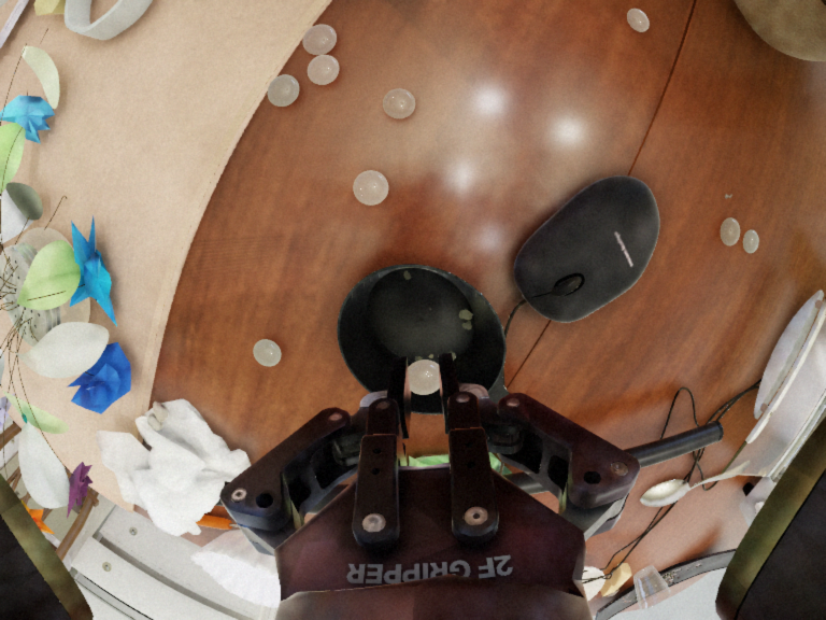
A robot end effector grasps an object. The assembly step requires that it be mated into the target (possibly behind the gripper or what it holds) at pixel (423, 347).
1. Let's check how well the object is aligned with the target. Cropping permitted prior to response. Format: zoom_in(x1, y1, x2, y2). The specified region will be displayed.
zoom_in(290, 190, 620, 520)
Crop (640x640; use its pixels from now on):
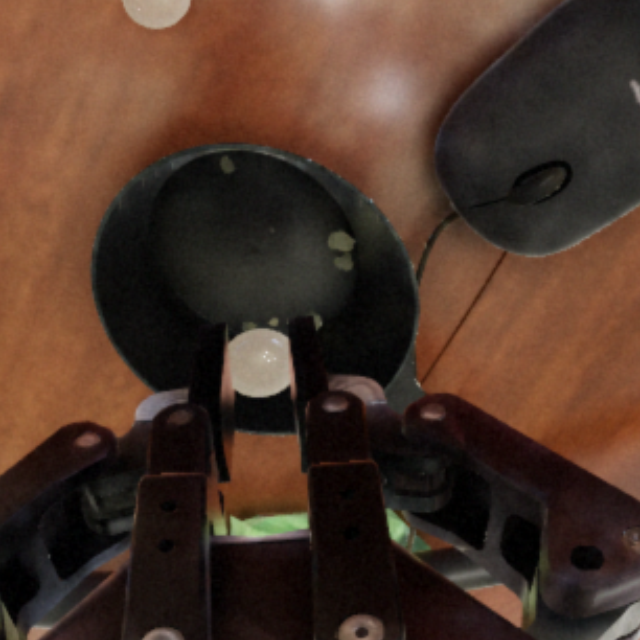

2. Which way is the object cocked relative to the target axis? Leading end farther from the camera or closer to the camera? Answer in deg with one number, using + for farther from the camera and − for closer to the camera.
-5.8

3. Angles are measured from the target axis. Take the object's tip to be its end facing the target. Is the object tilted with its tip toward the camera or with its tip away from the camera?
It's tilted 5.8° with its tip toward the camera.

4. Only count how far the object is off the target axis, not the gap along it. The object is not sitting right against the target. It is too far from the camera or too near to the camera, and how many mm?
Too far from the camera, by 10 mm.

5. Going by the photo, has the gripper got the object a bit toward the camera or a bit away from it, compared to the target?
A bit away from the camera, 10 mm.
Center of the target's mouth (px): (258, 305)
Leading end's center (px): (259, 353)
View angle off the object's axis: 36.9°
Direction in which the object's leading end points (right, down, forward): [-0.01, -0.45, 0.89]
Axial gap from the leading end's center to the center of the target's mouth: 8 mm
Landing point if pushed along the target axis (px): (258, 338)
